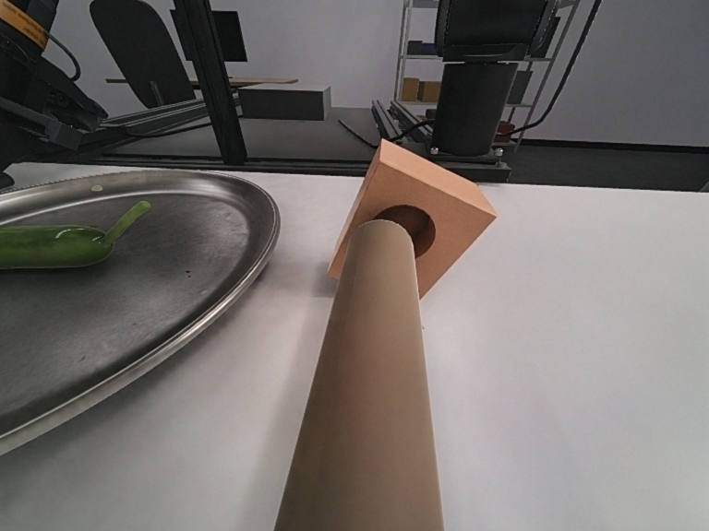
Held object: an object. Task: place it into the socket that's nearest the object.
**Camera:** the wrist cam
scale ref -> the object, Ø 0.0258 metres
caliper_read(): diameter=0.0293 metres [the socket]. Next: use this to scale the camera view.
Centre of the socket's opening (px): (400, 235)
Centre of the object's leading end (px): (380, 245)
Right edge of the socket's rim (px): (435, 235)
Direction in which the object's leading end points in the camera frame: [0.13, -0.63, 0.77]
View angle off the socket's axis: 33 degrees
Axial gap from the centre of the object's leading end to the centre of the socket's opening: 9 mm
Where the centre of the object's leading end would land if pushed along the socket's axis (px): (381, 233)
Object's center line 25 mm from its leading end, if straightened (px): (378, 288)
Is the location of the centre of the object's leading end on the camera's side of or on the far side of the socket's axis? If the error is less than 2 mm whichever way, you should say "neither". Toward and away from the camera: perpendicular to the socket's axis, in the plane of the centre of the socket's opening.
neither
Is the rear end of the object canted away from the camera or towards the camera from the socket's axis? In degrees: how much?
1 degree towards
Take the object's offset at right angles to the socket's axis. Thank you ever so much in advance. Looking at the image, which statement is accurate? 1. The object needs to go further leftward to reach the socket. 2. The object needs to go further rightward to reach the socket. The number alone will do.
2
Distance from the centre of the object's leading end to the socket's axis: 9 mm
